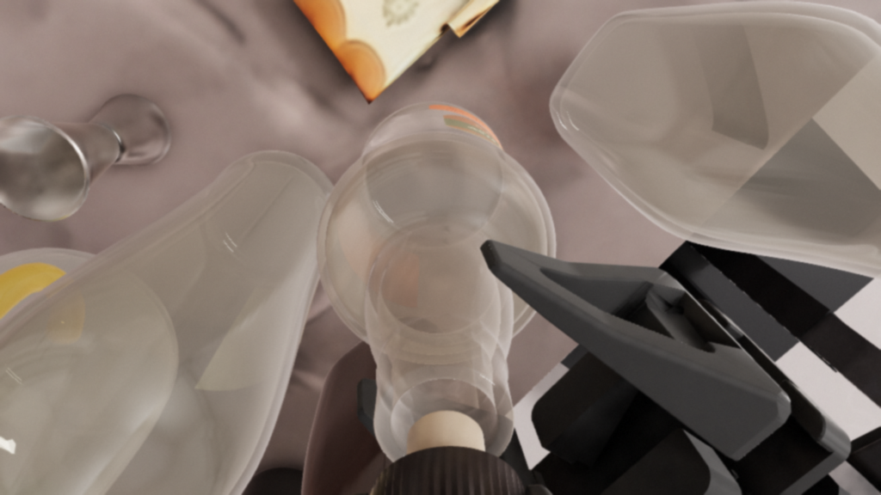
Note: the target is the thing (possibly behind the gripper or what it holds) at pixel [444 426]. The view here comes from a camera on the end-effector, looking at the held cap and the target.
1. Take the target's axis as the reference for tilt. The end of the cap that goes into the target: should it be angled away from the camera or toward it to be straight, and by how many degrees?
Away from the camera, 8°
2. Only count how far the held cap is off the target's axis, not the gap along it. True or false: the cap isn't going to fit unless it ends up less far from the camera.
False
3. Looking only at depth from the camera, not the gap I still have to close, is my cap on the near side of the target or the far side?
It's on the near side.
